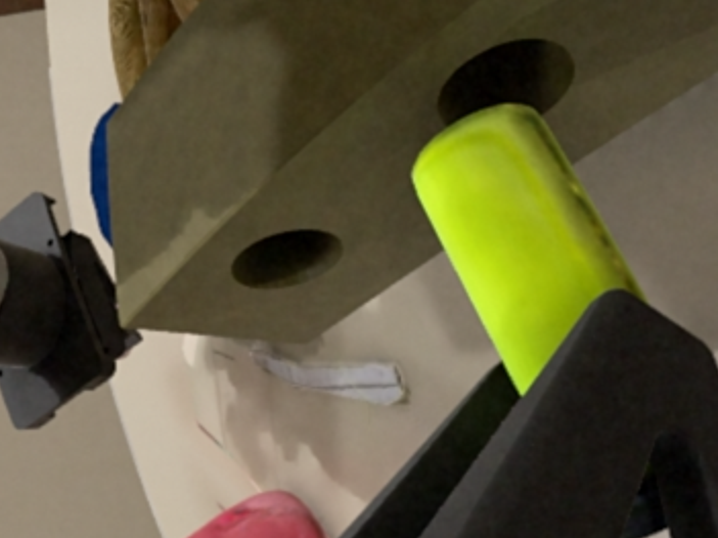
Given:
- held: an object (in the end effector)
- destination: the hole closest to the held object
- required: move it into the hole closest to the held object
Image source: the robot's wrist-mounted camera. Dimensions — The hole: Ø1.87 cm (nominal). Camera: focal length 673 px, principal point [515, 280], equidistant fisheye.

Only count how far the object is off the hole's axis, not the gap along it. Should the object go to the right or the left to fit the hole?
It should go to the right.
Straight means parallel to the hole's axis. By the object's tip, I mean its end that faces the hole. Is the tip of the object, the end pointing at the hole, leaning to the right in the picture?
No
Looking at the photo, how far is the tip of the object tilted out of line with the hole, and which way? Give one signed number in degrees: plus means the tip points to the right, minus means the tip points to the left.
-6°
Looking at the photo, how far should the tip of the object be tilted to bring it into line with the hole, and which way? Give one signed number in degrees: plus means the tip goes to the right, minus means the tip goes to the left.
6°
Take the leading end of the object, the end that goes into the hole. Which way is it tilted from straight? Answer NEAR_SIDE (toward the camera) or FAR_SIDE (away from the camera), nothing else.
NEAR_SIDE
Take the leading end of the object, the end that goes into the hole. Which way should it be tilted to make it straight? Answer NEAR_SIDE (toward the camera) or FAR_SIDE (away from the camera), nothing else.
FAR_SIDE
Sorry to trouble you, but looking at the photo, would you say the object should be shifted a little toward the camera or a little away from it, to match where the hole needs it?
away
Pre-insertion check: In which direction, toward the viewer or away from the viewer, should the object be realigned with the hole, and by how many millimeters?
Away from the viewer, 2 mm
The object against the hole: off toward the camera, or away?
toward the camera
